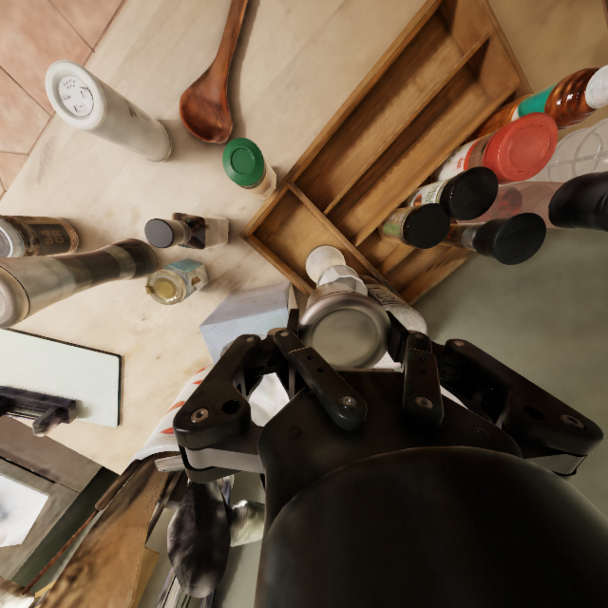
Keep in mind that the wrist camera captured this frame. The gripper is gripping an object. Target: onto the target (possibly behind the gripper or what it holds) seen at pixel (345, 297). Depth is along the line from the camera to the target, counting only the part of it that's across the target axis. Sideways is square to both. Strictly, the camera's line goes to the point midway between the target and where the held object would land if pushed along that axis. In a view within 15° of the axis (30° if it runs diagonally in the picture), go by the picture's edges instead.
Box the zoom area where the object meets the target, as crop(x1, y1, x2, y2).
crop(280, 250, 400, 370)
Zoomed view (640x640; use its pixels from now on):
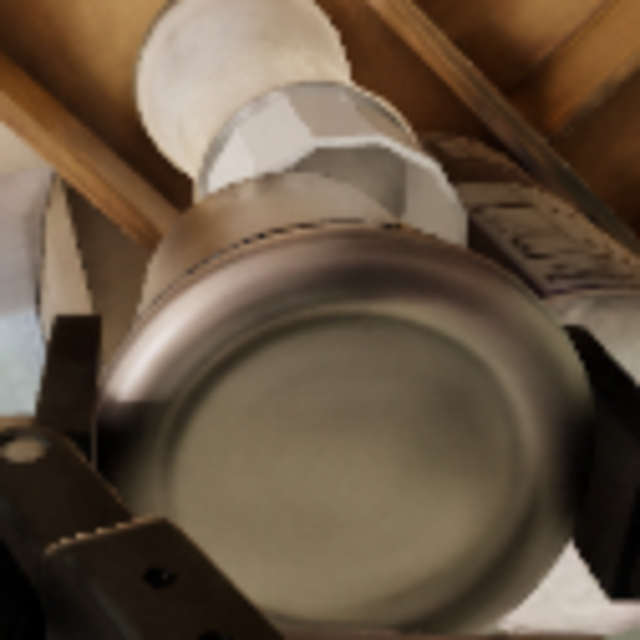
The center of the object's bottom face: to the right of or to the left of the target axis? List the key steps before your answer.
Leading end at (280, 304), target at (347, 253)
Gap along the axis ≈ 3.9 mm
Pushed straight on, it lands at (277, 296)
Its miss has a component of 82.1 px to the left
Scale that way ≈ 5.7 px/mm
Offset = 82.1 / 5.7 = 14.4 mm
Final answer: Left
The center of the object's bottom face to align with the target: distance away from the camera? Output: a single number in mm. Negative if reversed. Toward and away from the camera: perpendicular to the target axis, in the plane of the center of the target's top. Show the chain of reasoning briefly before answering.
Leading end at (280, 304), target at (347, 253)
Gap along the axis ≈ 3.9 mm
Pushed straight on, it lands at (277, 296)
Its miss has a component of 6.8 px further from the camera
Scale that way ≈ 5.21 px/mm
Offset = 6.8 / 5.21 = 1.3 mm
Final answer: -1.3
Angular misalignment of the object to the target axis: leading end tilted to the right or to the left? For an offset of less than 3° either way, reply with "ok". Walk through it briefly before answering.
Leading end at (280, 304)
50 mm back along its center line: (329, 440)
If it were straight, that would be at (336, 441)
The difference has a component of 5.9 px to the left
At about 7.5 px/mm, that's 5.9 / 7.5 = 0.8 mm
Its rear end leans asin(0.8 / 50) = 1° that way, so its leading end points to the right
Final answer: ok
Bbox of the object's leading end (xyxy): [142, 170, 419, 426]
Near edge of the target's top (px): (296, 149)
